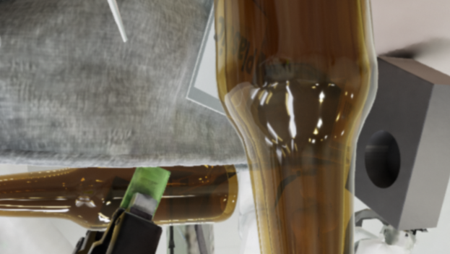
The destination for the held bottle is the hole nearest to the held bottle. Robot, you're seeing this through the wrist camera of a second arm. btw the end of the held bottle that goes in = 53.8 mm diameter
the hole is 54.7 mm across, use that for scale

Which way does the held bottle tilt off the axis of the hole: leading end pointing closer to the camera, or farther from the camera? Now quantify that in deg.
1 degree closer
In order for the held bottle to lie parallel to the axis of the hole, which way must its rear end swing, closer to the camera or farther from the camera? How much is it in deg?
1 degree closer
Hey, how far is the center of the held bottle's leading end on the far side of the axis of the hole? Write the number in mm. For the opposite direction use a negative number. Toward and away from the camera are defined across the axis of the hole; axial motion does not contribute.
-22.0
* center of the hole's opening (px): [381, 159]
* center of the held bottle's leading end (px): [226, 187]
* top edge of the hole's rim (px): [380, 130]
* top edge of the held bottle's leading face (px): [226, 156]
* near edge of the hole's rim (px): [400, 158]
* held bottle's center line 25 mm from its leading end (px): [197, 188]
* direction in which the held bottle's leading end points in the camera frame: [0.86, 0.08, 0.51]
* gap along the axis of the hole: 174.9 mm
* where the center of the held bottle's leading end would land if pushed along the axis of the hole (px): [398, 181]
